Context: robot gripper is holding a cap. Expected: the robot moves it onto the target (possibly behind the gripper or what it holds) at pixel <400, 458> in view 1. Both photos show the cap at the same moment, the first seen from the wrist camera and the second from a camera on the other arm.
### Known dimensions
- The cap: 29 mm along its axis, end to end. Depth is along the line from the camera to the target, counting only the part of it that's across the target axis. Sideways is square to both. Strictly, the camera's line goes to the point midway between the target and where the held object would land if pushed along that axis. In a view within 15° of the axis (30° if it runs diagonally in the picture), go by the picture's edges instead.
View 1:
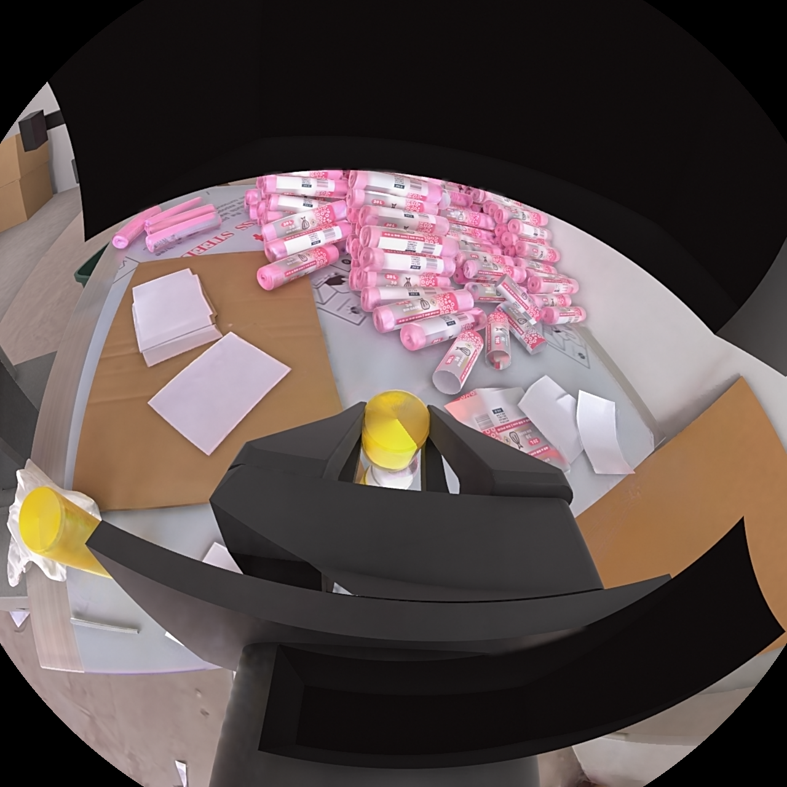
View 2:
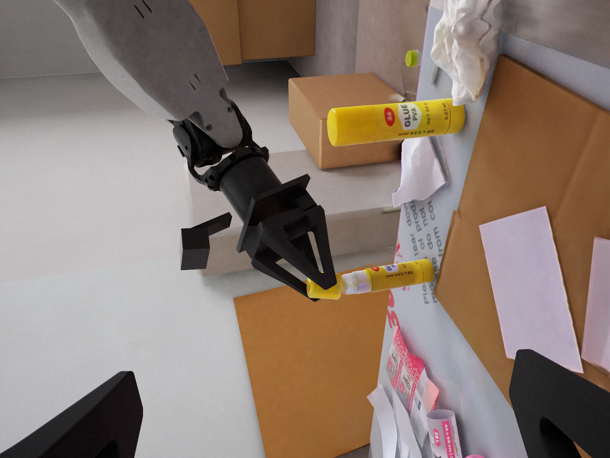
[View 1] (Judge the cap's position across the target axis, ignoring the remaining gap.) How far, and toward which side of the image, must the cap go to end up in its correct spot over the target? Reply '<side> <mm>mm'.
right 7.3mm
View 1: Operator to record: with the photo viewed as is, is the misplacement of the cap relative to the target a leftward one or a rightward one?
Leftward
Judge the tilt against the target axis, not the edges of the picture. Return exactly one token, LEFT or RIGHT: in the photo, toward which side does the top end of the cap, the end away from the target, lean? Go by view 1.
LEFT
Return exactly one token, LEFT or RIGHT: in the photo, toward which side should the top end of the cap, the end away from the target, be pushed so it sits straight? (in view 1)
RIGHT
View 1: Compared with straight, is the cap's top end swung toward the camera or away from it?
The top end is swung toward the camera.
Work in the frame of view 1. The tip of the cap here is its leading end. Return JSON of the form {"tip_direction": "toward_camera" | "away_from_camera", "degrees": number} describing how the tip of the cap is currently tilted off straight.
{"tip_direction": "away_from_camera", "degrees": 13.3}
